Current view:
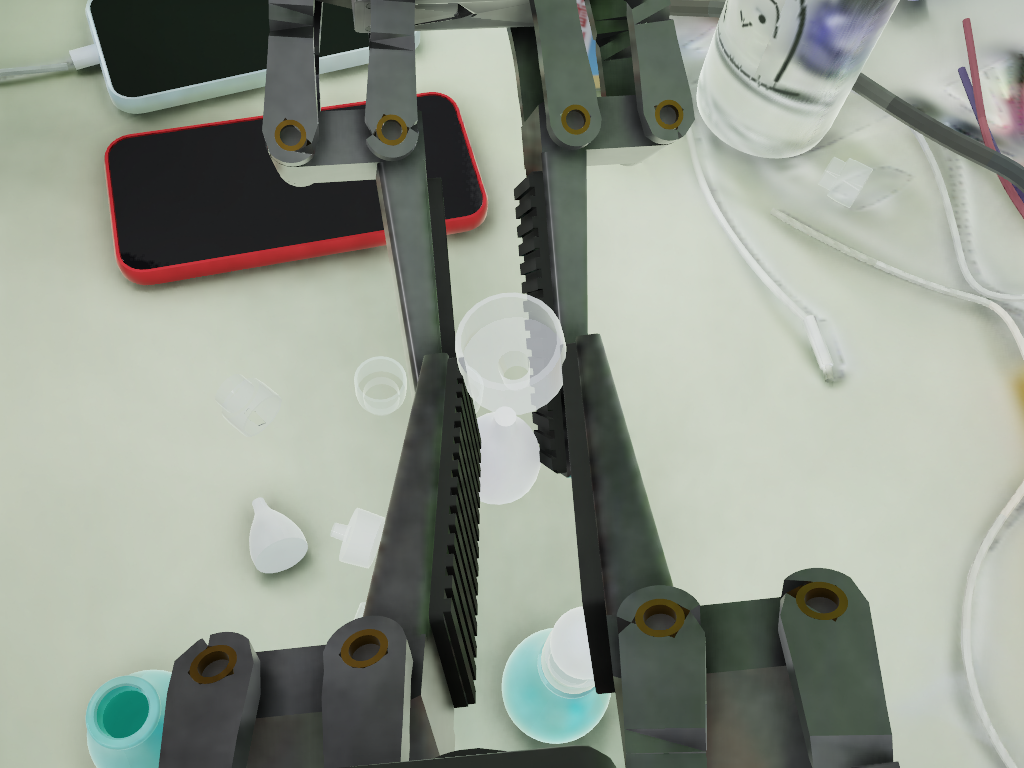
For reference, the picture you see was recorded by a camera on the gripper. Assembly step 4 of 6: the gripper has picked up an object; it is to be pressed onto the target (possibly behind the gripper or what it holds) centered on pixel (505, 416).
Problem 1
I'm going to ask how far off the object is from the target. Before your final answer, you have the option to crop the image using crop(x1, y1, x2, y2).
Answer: crop(420, 290, 580, 450)
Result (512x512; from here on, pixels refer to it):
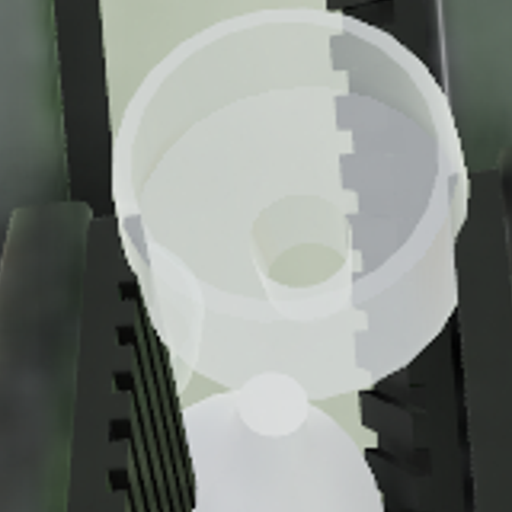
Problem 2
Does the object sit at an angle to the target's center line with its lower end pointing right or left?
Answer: right
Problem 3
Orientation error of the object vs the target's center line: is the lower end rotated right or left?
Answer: right
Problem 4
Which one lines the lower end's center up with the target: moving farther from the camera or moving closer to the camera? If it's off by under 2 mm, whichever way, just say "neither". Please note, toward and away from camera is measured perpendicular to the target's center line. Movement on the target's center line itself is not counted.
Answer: neither
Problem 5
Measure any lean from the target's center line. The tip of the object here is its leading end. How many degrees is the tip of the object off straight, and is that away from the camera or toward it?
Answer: 6°, away from the camera
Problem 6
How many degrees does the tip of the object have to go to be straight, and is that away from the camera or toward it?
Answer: 6°, toward the camera
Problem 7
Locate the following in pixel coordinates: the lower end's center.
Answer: (309, 282)
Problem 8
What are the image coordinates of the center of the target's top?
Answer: (273, 404)
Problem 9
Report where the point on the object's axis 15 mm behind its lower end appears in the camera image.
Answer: (287, 174)
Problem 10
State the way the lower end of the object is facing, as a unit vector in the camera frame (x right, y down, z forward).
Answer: [0.08, 0.39, 0.91]
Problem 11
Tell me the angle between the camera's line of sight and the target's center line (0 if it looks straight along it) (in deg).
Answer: 26°
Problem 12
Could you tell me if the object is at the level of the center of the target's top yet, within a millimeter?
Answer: no
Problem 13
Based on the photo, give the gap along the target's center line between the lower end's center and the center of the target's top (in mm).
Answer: 17 mm
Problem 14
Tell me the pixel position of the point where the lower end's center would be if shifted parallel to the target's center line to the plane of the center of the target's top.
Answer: (283, 406)
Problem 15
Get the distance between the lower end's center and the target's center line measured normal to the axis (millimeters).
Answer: 1 mm
